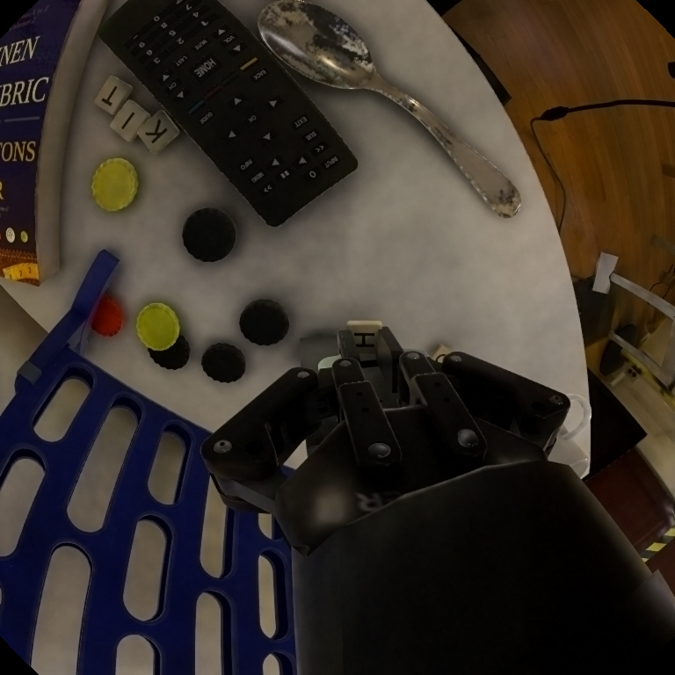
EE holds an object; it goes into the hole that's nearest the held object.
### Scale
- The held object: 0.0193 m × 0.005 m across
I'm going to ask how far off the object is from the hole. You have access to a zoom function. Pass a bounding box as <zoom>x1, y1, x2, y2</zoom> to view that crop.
<zoom>320, 300, 420, 400</zoom>
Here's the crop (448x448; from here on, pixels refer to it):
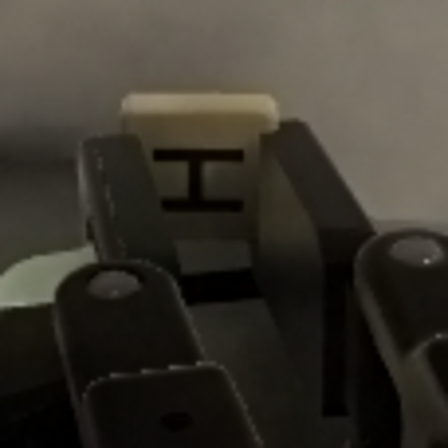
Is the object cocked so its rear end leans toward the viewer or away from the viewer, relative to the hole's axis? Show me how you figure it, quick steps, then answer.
If it were straight, the object would be seen about 54° from end-on
It's seen about 58° from end-on
Its rear end leans 58 - 54 = 4° away from the viewer, so its leading end points toward the viewer
Answer: away
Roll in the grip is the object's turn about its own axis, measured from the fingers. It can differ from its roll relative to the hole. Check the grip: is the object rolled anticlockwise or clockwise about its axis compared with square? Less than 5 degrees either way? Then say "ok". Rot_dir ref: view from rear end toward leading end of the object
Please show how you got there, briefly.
Across its leading end, its midline runs from (123, 233) to (271, 235)
Square in the fingers, that would run from (124, 240) to (269, 228)
So it's rolled about 10° clockwise
Answer: clockwise
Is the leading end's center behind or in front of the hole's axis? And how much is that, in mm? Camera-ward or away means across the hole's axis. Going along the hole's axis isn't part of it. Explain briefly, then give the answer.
Leading end at (197, 234), hole at (200, 288)
Gap along the axis ≈ 10.1 mm
Pushed straight in, it lands at (194, 296)
Its miss has a component of 7.8 px toward the viewer
Scale that way ≈ 4.58 px/mm
Offset = 7.8 / 4.58 = 1.7 mm
Answer: 1.7 mm in front
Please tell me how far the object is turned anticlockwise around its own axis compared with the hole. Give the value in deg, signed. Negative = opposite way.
-12
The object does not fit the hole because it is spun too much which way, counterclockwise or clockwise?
clockwise
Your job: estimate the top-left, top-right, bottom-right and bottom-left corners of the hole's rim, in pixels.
(120, 281), (269, 267), (280, 295), (127, 310)
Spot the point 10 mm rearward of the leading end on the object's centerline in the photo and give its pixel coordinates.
(198, 167)
